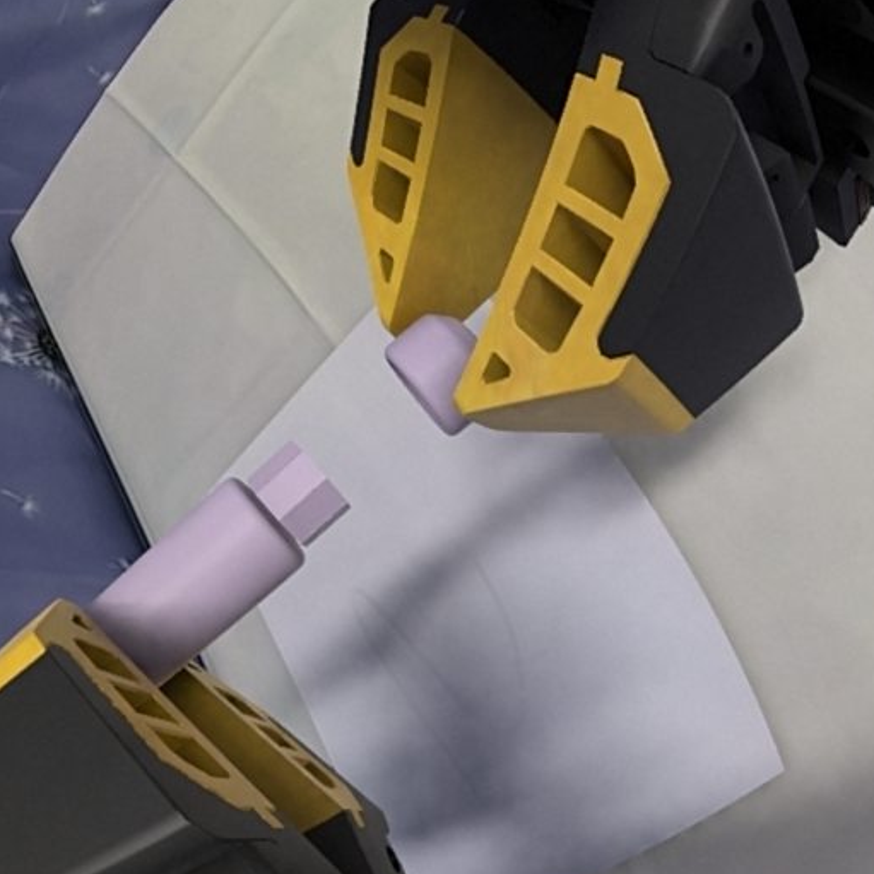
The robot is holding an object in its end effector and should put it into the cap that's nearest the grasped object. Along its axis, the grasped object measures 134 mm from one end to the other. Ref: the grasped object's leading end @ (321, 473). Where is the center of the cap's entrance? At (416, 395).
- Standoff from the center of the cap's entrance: 23.3 mm
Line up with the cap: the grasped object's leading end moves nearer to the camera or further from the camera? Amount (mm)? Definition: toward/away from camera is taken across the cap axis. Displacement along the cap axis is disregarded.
Can't tell exactly from this view: somewhere between 1.0 mm nearer and 21.0 mm further. A closer look or another angle would help.
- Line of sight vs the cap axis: 86°
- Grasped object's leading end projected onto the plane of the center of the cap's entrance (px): (419, 394)
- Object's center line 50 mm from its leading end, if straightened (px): (132, 621)
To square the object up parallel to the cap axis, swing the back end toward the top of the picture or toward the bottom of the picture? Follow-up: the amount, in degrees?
Up, 4°
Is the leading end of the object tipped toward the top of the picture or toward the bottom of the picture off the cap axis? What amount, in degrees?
Up, 4°
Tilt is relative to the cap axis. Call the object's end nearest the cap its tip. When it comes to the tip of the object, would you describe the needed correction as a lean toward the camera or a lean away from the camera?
Toward
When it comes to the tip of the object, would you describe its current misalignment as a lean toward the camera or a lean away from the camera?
Away
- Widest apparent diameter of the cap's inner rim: 96 px
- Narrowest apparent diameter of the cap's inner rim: 6 px
